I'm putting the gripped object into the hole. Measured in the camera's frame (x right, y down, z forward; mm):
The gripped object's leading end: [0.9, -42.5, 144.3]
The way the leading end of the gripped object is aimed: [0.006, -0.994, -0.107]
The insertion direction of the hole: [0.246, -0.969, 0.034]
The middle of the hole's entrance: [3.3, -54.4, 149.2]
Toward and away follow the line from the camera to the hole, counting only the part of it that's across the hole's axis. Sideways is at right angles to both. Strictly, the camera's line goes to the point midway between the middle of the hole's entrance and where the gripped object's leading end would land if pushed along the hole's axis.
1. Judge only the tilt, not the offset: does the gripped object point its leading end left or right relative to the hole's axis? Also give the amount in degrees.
Left, 14°

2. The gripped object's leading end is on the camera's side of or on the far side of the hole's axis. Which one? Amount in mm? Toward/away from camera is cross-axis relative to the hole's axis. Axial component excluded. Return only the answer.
Camera's side, 4.5 mm

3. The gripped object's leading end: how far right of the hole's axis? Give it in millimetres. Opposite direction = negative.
0.2

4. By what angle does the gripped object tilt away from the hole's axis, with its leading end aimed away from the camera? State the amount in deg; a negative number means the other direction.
-7
